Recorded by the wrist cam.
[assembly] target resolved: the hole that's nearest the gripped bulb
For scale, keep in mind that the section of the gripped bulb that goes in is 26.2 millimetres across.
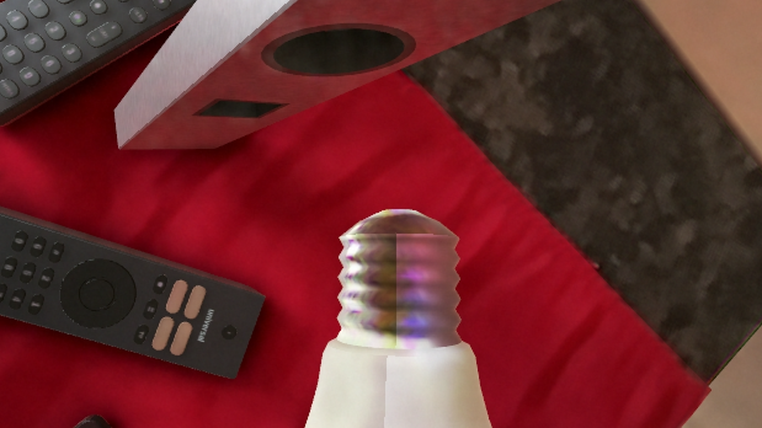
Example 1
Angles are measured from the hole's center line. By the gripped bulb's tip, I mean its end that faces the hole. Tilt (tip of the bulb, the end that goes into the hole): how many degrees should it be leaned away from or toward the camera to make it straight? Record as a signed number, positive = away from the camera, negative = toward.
-11°
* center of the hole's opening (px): [339, 54]
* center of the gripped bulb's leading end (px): [399, 211]
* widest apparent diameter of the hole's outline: 130 px
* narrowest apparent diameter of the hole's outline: 44 px
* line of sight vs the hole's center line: 72°
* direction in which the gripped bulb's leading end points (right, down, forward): [0.01, -0.99, 0.16]
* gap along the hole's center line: 35.6 mm
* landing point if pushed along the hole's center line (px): [383, 51]
